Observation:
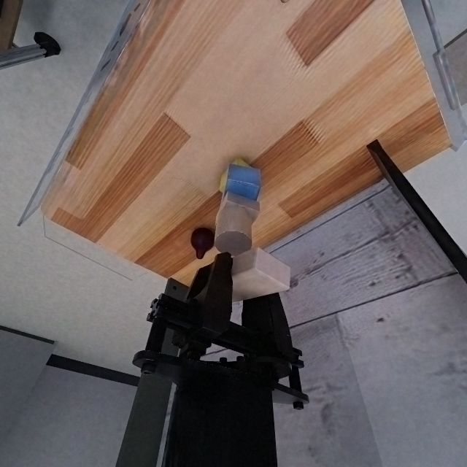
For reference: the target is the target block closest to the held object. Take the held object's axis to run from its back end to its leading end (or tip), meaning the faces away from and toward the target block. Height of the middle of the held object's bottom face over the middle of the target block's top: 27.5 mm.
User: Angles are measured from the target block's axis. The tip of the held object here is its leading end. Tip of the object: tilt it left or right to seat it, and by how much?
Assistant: Left by 8°
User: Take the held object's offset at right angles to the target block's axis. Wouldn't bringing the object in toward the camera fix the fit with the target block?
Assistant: No
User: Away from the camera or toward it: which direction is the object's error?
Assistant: Toward the camera.
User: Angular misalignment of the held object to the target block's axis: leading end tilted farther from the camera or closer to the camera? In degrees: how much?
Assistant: Closer, 11 deg
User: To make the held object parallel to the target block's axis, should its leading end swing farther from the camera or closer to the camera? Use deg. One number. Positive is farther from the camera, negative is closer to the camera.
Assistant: 11
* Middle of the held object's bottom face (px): x=241, y=268
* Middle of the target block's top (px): x=233, y=244
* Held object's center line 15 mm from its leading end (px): x=237, y=289
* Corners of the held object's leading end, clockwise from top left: x=199, y=271, x=257, y=244, x=291, y=266, x=229, y=285
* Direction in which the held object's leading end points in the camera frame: [0.18, -0.81, 0.56]
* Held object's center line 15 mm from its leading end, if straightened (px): x=240, y=288
